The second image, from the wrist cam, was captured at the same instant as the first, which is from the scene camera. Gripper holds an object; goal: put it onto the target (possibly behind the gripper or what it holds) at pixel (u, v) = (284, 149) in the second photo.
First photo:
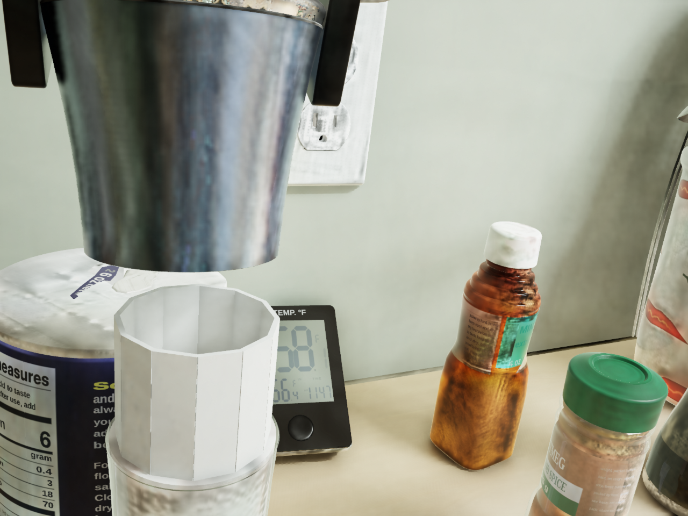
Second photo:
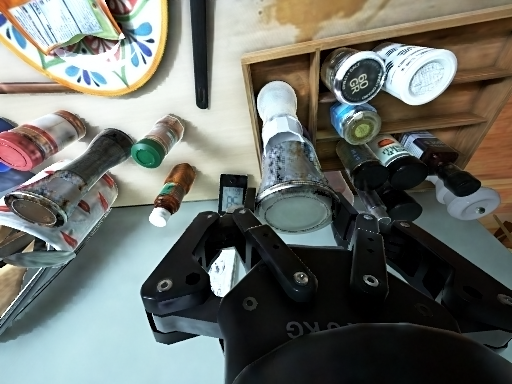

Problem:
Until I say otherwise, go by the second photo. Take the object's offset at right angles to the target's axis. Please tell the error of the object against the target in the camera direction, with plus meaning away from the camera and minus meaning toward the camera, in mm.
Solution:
+3.7 mm

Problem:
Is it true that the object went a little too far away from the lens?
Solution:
Yes

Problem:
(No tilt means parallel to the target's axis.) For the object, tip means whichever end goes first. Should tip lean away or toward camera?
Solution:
away

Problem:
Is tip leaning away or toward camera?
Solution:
toward

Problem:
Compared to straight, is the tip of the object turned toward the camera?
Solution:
Yes

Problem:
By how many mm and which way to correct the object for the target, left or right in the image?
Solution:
3.0 mm left

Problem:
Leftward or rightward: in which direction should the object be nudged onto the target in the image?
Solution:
Leftward

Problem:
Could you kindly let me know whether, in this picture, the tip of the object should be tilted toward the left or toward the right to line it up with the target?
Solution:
The tip should be tilted toward the left.
